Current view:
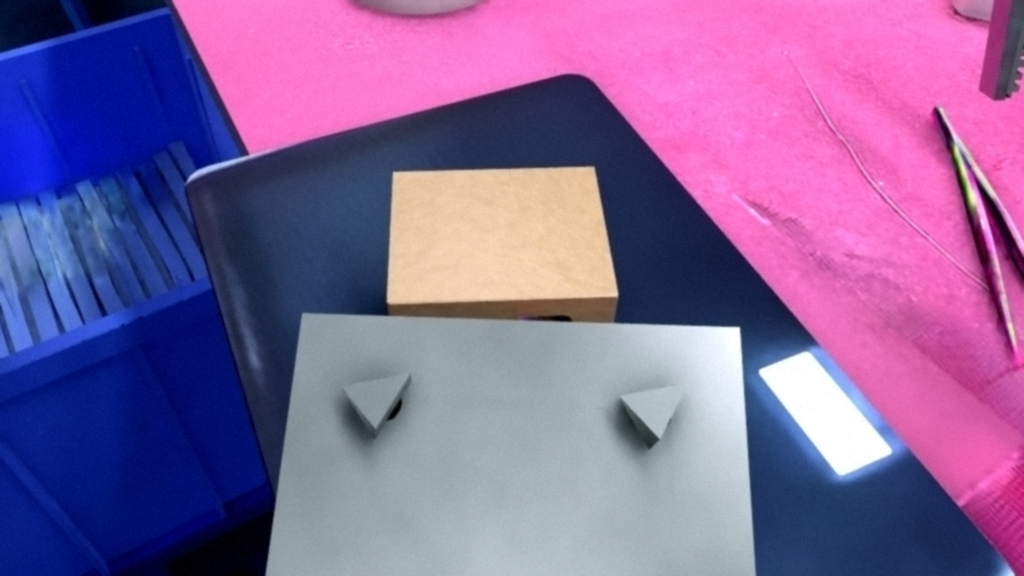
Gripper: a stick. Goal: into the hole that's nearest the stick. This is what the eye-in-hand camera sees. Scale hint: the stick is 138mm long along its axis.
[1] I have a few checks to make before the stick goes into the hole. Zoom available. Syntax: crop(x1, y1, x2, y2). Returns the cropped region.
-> crop(470, 240, 610, 380)
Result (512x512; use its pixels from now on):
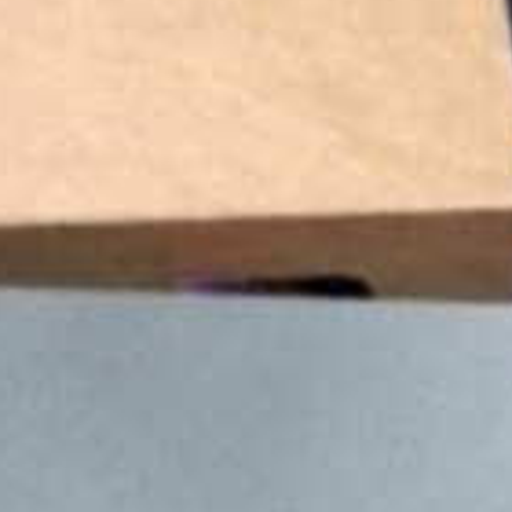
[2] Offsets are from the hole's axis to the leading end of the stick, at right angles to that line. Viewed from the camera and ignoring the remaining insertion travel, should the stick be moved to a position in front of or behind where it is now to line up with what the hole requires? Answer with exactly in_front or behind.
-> behind
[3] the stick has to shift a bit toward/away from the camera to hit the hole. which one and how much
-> away, 5 mm
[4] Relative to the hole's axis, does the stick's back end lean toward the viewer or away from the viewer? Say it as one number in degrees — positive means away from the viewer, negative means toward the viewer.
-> -10
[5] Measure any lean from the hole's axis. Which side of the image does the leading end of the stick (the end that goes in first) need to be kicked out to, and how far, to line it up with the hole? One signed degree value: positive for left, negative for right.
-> 5°
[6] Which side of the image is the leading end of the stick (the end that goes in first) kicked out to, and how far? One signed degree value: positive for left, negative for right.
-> -5°
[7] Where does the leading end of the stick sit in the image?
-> (222, 285)
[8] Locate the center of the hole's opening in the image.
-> (293, 318)
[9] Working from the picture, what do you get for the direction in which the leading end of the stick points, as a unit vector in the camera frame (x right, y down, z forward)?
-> [0.04, -0.63, 0.77]
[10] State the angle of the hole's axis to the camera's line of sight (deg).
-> 51
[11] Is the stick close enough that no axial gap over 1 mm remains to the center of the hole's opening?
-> yes
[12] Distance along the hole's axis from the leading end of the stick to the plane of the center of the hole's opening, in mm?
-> 0 mm
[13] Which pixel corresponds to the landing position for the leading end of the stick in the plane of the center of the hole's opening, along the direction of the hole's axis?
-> (221, 280)
